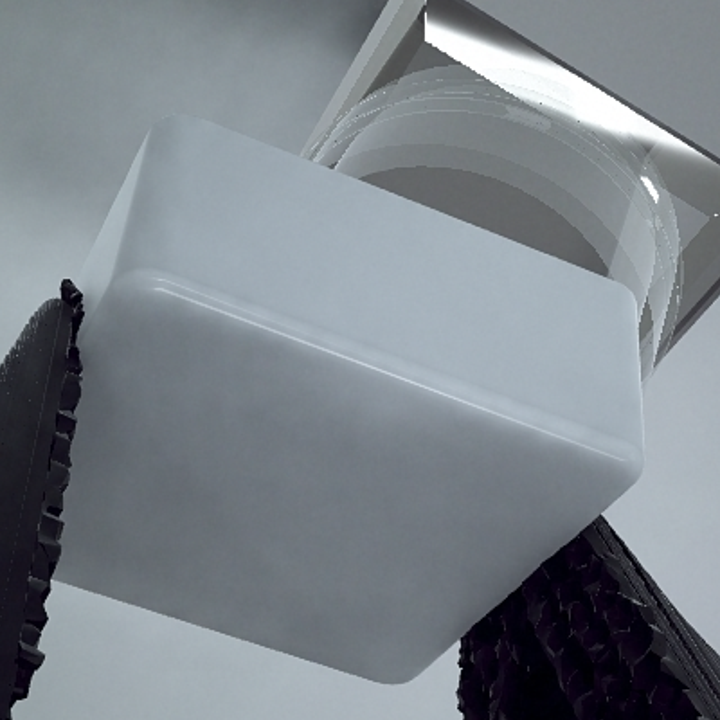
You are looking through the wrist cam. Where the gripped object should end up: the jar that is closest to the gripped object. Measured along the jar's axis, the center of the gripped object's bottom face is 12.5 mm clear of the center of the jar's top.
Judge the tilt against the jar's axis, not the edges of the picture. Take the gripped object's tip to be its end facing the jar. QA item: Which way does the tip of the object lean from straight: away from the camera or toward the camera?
The tip leans 9° toward the camera.

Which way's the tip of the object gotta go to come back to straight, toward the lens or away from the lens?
Away

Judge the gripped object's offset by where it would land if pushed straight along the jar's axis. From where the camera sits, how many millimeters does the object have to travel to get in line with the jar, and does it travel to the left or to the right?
13.8 mm, to the right

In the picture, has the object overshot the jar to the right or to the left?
It has overshot to the left.

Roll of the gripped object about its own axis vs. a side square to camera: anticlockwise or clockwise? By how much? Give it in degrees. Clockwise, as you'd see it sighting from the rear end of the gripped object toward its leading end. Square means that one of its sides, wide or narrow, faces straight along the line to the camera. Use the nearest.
clockwise, 19 degrees
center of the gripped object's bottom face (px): (307, 353)
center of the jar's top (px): (445, 327)
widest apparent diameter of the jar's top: 407 px
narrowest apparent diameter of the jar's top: 321 px
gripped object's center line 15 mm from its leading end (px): (294, 451)
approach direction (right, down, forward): [0.34, -0.55, 0.76]
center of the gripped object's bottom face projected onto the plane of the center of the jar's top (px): (338, 299)
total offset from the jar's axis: 14.3 mm
